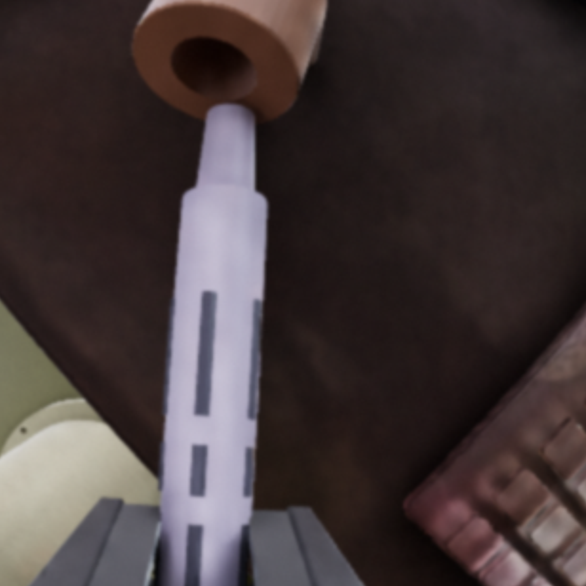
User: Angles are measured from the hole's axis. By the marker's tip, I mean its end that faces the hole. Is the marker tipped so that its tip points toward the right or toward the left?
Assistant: Its tip points toward the left.
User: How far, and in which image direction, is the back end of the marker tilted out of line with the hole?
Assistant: 15° to the right
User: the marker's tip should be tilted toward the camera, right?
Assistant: no
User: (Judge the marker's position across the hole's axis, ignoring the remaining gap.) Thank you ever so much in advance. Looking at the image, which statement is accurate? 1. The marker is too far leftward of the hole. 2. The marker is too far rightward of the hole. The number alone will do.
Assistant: 2
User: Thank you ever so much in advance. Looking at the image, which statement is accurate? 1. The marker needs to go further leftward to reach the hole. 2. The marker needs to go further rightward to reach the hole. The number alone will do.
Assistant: 1
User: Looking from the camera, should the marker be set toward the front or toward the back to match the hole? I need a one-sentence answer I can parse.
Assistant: It should be set toward the front.
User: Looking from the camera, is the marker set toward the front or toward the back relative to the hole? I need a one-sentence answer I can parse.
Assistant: It is set toward the back.
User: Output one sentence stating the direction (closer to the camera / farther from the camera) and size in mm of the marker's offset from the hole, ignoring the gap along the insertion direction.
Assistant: The marker is 10 mm farther from the camera.
